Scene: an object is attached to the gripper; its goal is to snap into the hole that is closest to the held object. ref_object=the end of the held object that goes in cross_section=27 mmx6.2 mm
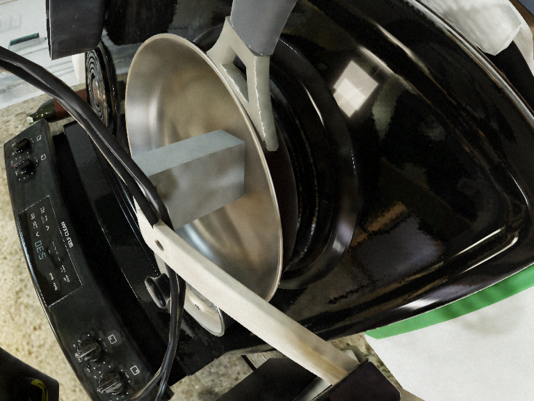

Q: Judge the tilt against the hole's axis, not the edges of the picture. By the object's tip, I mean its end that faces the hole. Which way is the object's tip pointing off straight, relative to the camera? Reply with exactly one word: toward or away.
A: toward
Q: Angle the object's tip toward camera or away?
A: away
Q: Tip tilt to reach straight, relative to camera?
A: 7° away from the camera.
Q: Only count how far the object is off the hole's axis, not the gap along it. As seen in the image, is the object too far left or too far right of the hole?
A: Too far left
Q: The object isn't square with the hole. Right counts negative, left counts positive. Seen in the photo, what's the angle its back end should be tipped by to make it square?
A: 6°
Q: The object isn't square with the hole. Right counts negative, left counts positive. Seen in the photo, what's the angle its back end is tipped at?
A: -6°
